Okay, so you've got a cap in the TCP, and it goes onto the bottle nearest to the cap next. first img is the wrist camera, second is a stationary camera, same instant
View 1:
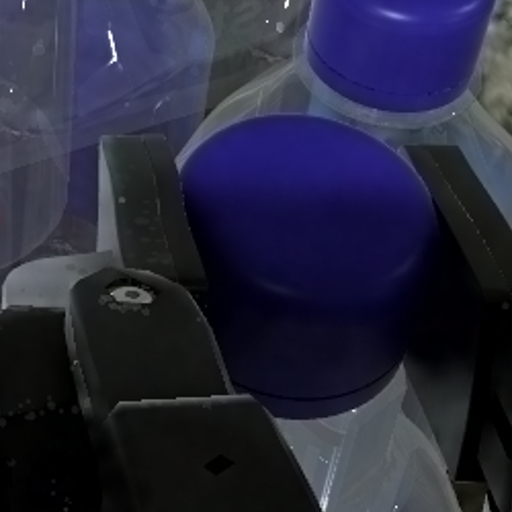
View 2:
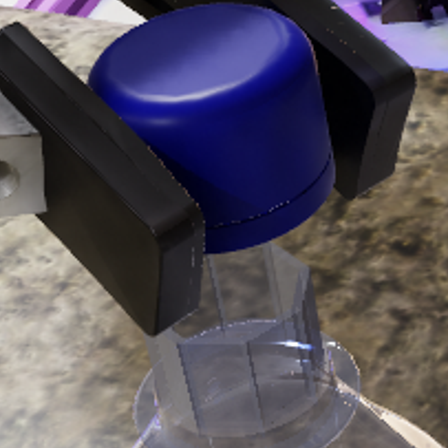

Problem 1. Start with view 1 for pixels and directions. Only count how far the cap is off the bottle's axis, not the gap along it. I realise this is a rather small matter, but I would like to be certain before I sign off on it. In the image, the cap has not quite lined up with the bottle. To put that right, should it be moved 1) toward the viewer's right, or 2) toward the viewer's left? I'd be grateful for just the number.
1

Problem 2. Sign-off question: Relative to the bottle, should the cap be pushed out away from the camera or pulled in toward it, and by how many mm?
Out away from the camera, 5.3 mm

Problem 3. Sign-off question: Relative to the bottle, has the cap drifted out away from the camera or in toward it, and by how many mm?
In toward the camera, 5.3 mm
